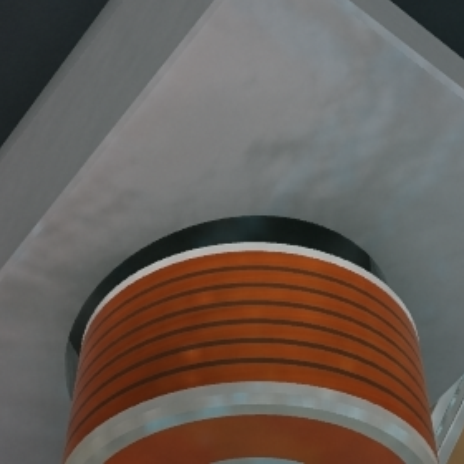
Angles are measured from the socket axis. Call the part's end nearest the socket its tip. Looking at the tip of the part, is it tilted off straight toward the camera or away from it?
Toward
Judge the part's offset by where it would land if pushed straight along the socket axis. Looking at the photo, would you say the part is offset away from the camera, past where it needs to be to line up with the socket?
No
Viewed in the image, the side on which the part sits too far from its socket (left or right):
Right
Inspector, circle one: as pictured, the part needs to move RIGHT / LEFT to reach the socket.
Left
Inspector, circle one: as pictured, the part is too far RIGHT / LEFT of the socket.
Right
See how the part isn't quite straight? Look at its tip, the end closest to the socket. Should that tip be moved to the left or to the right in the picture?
Left
